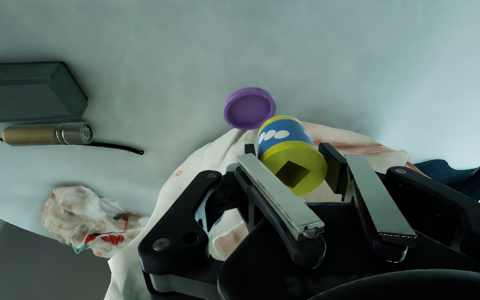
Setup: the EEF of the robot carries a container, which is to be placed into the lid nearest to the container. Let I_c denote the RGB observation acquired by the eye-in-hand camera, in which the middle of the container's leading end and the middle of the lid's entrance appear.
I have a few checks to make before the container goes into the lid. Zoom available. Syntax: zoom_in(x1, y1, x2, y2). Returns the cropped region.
zoom_in(210, 60, 380, 230)
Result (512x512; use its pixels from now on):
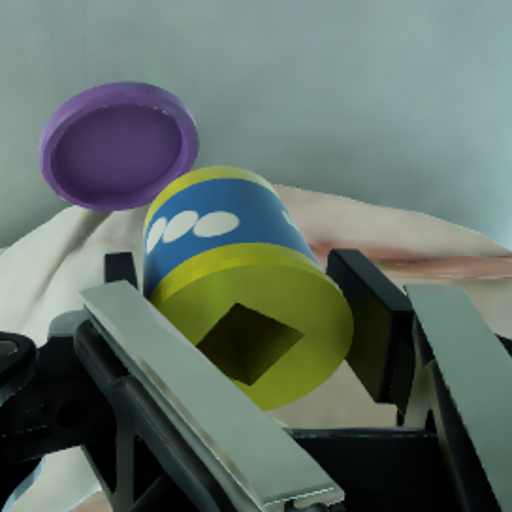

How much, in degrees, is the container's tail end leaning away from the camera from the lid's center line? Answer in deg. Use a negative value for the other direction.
-15

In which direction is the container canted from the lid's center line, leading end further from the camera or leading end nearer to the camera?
further

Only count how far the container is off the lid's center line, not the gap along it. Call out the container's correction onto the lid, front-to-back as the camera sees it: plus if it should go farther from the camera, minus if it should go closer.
+4 mm

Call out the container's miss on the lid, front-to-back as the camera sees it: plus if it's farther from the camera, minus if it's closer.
-4 mm

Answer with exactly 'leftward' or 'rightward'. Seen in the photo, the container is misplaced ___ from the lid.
rightward

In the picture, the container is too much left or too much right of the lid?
Too much right

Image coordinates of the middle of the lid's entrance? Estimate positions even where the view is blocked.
[119, 159]

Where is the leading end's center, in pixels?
[212, 223]

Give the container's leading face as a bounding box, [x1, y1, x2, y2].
[144, 163, 281, 276]

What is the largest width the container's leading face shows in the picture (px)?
140

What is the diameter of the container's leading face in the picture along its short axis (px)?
109

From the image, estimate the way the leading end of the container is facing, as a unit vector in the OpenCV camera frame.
[-0.01, -0.62, 0.78]

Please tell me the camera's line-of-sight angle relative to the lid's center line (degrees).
43

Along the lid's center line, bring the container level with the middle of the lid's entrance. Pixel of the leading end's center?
[188, 133]
